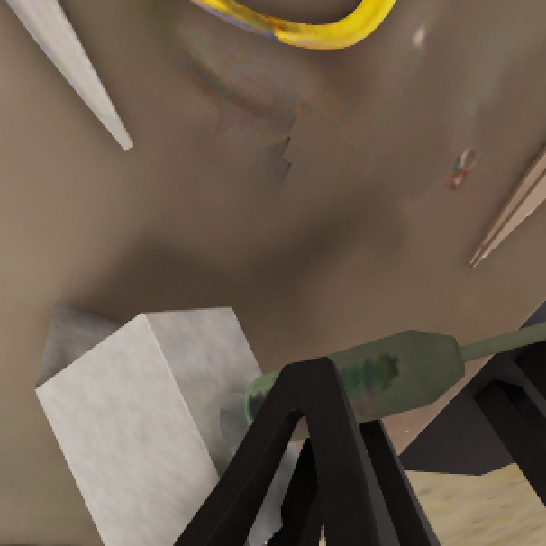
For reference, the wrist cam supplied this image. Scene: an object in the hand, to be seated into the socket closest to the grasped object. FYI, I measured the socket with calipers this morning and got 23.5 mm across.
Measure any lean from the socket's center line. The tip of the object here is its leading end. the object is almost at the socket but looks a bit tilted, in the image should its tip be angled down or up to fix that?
its tip should be angled down.

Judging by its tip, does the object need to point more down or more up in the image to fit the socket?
down

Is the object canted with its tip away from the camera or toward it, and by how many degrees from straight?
Tip toward the camera, 3°

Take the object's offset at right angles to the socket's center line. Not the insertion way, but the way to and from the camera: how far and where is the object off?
3.2 mm too far from the camera

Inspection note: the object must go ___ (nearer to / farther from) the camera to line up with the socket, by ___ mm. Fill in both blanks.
Nearer to, 3.2 mm

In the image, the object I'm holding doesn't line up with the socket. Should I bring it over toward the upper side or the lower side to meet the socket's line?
lower

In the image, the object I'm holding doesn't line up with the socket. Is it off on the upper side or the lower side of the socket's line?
upper
